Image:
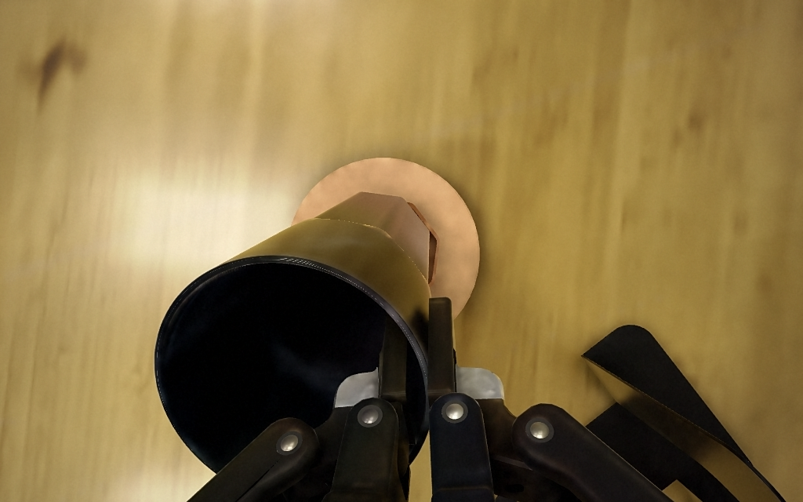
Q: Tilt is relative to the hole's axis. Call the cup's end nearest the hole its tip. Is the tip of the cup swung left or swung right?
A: It's swung right.
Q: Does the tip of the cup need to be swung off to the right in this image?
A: No.
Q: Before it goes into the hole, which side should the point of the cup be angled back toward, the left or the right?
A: It should be angled back toward the left.
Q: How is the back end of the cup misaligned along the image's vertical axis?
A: Tilted down
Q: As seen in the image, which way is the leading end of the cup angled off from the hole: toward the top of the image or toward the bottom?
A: top
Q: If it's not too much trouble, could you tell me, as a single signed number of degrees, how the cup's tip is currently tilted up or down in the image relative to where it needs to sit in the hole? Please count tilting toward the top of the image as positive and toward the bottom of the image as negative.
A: +19°
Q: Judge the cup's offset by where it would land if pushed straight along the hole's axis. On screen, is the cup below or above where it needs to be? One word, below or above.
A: above
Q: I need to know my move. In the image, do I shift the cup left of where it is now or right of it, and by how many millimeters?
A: Right of it, 2.6 mm
